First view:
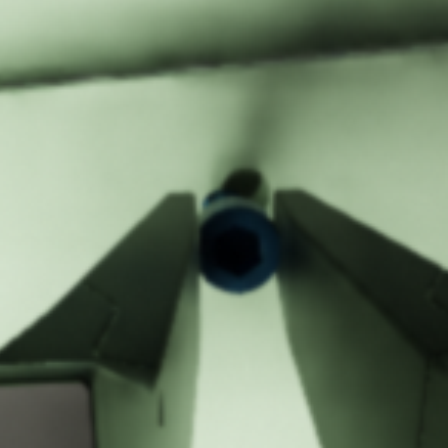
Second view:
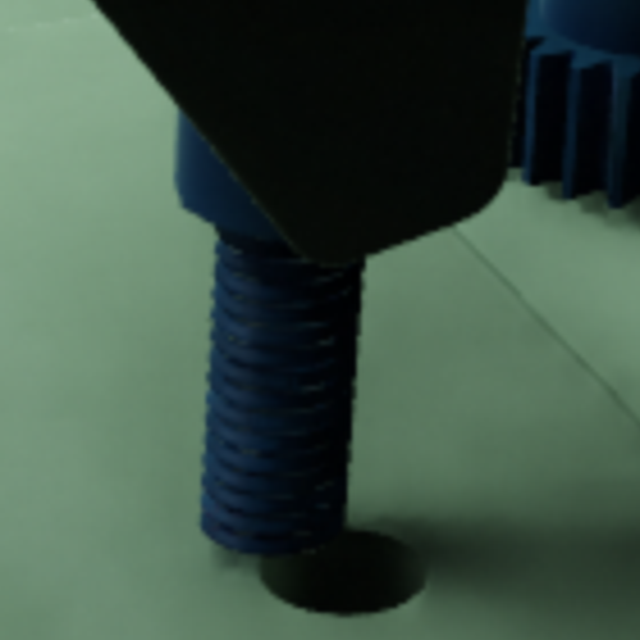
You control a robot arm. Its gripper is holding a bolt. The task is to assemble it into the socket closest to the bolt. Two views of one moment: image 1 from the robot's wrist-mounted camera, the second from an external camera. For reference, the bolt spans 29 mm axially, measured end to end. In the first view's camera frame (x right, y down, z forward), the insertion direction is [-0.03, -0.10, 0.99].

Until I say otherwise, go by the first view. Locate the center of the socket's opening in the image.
(246, 193)

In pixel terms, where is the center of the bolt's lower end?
(223, 210)

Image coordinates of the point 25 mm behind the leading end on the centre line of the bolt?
(235, 245)

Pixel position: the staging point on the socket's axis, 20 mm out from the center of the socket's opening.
(259, 221)

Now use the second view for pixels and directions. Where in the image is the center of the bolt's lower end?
(272, 521)

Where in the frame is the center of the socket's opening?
(343, 569)

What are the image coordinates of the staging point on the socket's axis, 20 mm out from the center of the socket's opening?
(353, 247)

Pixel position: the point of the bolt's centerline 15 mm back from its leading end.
(285, 281)

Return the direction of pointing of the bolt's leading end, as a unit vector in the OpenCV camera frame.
[0.00, 0.84, 0.54]

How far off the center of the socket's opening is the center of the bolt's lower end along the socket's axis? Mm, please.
1.1 mm

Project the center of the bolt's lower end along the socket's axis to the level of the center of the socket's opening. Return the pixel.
(272, 538)

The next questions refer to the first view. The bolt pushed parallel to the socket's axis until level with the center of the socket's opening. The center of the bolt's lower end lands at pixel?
(223, 208)

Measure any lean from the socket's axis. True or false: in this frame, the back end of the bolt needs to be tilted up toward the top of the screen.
False

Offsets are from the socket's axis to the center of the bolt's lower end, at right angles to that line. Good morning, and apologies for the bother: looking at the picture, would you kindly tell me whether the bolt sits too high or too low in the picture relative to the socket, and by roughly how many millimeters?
Too low, by 2.8 mm

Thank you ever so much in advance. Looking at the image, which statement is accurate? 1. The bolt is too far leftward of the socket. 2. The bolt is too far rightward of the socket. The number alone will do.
1

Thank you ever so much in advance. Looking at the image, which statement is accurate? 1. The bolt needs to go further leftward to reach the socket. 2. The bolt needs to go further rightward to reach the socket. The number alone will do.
2
